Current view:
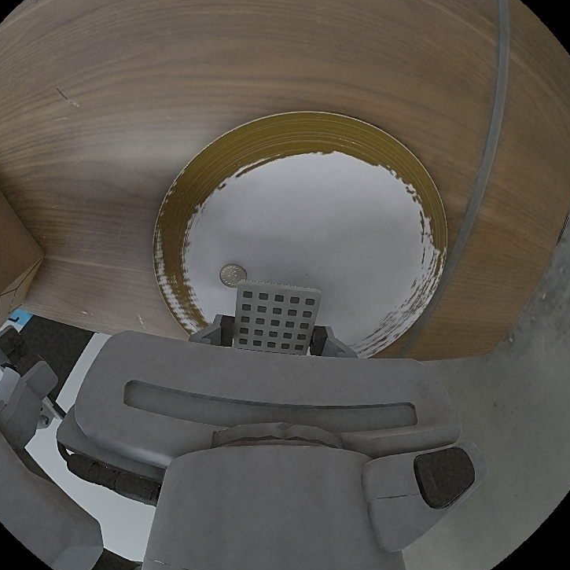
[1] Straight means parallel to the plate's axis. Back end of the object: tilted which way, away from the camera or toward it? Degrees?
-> Toward the camera, 10°

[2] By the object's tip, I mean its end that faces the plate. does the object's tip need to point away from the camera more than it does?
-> no

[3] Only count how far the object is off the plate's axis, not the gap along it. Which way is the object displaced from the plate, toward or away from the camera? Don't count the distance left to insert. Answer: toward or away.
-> away

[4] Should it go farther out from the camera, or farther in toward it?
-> Farther in toward the camera, 18.8 mm.

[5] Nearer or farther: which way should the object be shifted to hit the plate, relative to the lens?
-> Nearer

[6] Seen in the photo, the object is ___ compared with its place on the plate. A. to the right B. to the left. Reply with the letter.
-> B

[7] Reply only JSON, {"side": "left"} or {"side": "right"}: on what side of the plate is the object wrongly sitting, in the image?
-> {"side": "left"}

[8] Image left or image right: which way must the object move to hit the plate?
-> Image right
